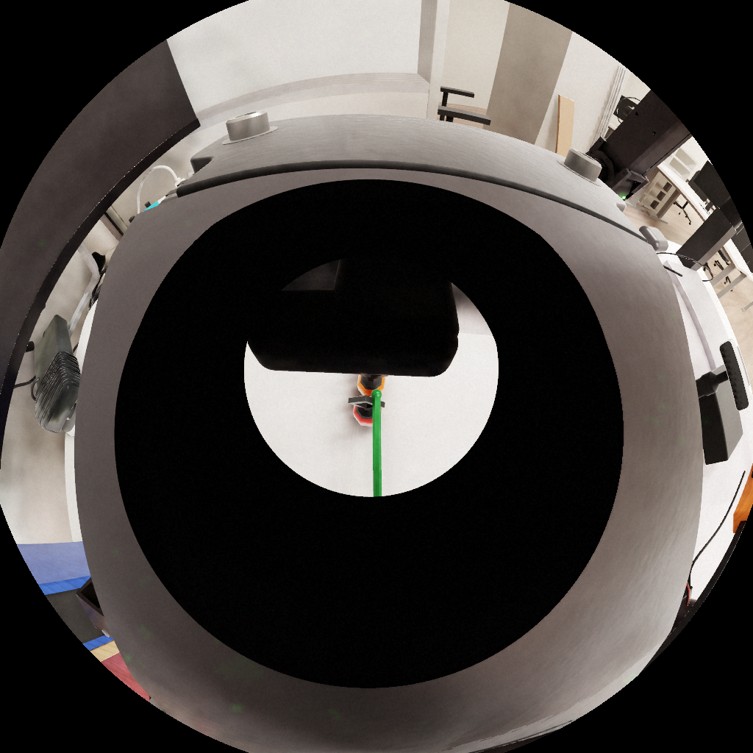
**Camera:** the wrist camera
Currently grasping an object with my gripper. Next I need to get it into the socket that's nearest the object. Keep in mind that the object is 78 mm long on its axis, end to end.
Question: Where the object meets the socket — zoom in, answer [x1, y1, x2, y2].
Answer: [320, 330, 440, 450]
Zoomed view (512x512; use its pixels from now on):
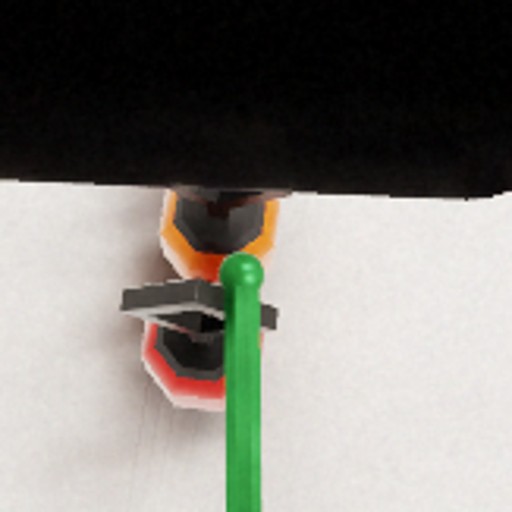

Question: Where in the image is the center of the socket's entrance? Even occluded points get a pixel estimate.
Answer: [216, 187]

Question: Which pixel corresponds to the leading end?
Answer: [241, 252]

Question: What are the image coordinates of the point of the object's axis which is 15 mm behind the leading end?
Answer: [242, 380]

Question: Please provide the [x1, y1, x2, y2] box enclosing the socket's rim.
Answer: [169, 170, 264, 203]

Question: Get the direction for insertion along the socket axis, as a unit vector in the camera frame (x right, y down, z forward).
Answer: [0.12, -0.94, 0.33]

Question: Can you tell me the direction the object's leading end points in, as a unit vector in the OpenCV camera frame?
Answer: [-0.01, -0.95, 0.32]

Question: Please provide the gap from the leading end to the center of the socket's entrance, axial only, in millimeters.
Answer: 10.0

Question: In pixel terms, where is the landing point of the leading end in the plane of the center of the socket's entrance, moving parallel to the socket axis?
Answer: [251, 172]

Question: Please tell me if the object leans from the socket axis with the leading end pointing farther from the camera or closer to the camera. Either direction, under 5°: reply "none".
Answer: none

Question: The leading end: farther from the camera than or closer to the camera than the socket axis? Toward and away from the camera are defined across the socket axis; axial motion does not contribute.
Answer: Closer

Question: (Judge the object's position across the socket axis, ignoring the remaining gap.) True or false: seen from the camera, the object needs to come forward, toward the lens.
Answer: False

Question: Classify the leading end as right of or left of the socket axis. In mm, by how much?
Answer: 4.0 mm right

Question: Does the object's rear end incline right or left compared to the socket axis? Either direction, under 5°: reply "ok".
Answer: Right

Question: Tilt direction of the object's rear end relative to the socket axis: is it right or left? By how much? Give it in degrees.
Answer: 8° right

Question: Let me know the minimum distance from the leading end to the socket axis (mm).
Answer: 8.1
